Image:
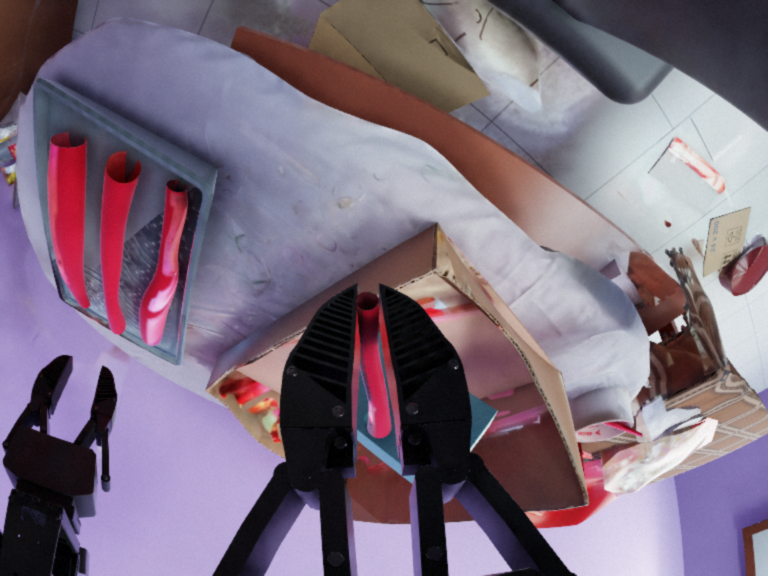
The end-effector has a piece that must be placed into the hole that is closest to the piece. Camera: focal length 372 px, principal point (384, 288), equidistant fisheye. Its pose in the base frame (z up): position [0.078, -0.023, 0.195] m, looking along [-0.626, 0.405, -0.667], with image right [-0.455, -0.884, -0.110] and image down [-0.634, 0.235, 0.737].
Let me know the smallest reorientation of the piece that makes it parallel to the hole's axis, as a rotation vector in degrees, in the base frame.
[0, 0, 0]

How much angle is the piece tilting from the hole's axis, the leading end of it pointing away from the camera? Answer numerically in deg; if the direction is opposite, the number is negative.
0

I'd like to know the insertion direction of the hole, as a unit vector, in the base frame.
[-0.91, 0.42, 0.00]

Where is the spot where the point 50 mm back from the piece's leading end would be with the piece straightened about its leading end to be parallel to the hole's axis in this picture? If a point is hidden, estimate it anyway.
(375, 395)

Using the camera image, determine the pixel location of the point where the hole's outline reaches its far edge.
(374, 409)

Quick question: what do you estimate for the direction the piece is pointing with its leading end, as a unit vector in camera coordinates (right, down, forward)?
[0.03, 0.67, 0.74]

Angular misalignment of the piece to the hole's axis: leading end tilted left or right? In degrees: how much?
0°

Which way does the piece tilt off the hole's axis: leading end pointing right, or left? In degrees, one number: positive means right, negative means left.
0

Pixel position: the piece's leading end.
(379, 427)

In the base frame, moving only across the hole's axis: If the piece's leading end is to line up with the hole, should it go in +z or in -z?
-z

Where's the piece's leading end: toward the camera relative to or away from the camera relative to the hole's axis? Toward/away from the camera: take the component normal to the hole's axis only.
toward

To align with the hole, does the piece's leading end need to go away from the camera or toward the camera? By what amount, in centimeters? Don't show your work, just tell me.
away, 0.9 cm

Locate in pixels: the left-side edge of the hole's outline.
(363, 422)

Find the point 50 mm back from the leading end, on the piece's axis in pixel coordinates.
(375, 396)

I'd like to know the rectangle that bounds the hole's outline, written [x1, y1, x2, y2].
[363, 409, 389, 432]

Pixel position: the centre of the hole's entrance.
(376, 420)

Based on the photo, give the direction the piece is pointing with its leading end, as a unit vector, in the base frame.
[-0.90, 0.43, 0.00]

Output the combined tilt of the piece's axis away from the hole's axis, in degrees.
1°
